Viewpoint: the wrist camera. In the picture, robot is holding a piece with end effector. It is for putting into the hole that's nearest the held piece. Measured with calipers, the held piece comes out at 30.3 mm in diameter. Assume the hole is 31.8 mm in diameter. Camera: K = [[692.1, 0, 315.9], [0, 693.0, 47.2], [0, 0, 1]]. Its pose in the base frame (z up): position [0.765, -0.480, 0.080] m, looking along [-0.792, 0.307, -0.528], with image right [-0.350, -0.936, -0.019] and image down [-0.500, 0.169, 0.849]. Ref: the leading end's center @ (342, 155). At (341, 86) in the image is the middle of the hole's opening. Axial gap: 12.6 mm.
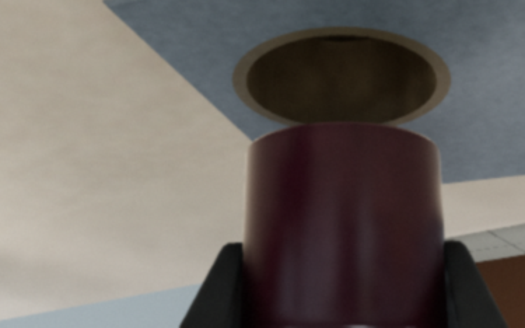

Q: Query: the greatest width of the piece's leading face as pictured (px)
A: 194

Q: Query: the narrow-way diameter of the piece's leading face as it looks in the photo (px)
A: 61

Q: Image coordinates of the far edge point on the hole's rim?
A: (341, 127)

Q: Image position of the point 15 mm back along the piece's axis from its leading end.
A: (343, 252)

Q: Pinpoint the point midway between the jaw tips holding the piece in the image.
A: (344, 261)

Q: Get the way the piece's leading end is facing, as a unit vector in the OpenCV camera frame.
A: [0.01, -0.89, 0.45]

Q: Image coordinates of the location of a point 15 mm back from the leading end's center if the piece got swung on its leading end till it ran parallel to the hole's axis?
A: (342, 250)

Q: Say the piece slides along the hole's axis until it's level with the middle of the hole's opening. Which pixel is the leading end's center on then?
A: (342, 85)

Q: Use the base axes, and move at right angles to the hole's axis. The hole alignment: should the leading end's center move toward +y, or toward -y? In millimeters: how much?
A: 0.4 mm +y

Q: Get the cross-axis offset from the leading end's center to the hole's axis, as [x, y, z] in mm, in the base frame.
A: [-0.5, 0.4, 0.0]

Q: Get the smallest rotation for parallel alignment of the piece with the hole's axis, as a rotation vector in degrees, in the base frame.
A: [1, 5, 0]

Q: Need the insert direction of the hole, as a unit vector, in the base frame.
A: [0.00, 0.00, -1.00]

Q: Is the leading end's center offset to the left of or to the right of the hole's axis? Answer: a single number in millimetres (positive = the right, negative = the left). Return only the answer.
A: 0.2

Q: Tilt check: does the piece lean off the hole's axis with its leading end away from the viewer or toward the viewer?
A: toward

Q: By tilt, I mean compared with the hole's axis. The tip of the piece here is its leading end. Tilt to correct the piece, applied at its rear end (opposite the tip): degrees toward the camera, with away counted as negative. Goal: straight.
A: 5°

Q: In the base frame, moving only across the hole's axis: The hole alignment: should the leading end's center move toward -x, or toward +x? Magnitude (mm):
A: 0.5 mm -x
